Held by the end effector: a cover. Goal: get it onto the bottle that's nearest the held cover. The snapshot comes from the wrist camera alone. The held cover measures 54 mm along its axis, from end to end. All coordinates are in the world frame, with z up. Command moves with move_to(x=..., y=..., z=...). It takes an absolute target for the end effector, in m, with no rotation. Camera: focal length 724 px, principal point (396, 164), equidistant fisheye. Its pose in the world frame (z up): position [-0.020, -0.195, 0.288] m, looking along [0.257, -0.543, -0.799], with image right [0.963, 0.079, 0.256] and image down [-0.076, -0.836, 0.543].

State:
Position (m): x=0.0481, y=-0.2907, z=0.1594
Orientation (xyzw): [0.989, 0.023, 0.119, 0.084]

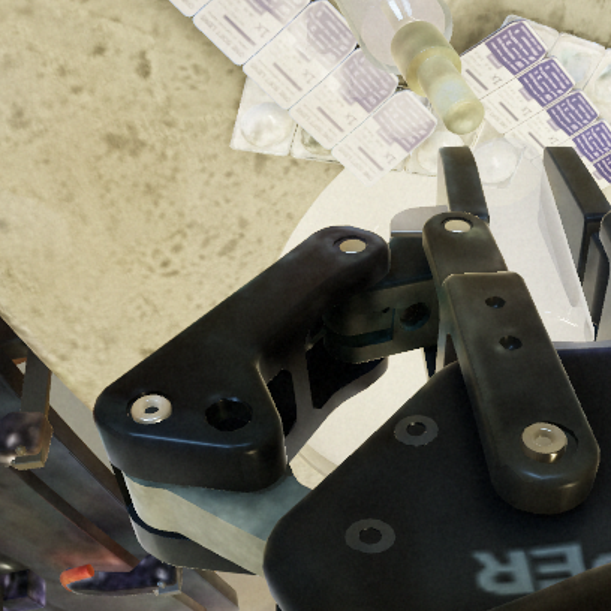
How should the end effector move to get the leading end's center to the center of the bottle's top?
move_to(x=0.0501, y=-0.2926, z=0.1295)
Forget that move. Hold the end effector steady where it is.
move_to(x=0.0481, y=-0.2907, z=0.1594)
